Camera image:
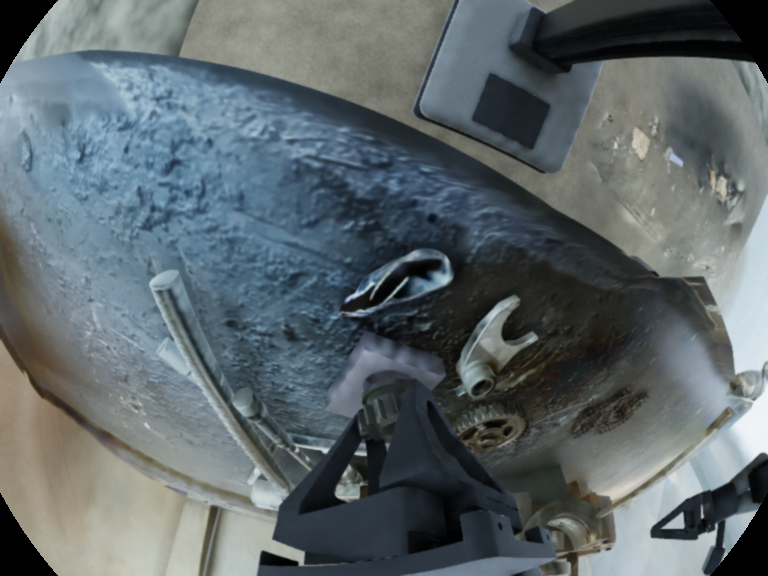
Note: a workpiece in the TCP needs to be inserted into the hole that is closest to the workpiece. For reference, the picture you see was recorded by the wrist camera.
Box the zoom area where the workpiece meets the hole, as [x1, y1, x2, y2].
[330, 320, 430, 420]
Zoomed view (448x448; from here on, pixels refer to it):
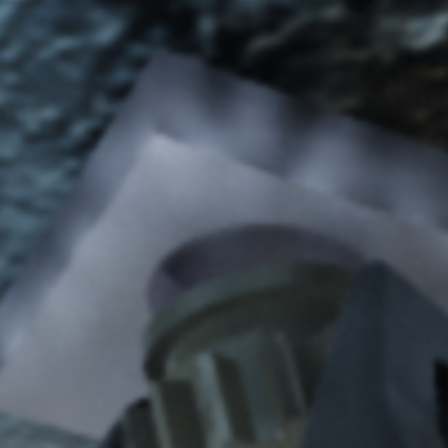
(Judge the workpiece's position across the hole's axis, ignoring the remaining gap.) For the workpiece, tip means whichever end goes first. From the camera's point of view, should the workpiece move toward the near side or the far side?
Toward the far side.
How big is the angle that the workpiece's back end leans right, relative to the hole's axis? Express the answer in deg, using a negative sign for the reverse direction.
12
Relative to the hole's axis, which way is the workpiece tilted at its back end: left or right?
right
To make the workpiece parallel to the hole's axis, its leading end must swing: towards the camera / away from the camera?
away
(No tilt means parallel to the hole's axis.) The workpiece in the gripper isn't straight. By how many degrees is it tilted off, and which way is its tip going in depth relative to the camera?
9°, tip toward the camera
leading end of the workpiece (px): (258, 327)
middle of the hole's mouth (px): (263, 299)
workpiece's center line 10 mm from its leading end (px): (277, 396)
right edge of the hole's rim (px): (379, 296)
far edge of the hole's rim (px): (264, 366)
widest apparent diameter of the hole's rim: 232 px
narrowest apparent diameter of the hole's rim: 142 px
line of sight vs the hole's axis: 51°
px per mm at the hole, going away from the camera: 4.6
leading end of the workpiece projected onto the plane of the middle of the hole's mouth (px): (257, 267)
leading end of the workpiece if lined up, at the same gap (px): (264, 358)
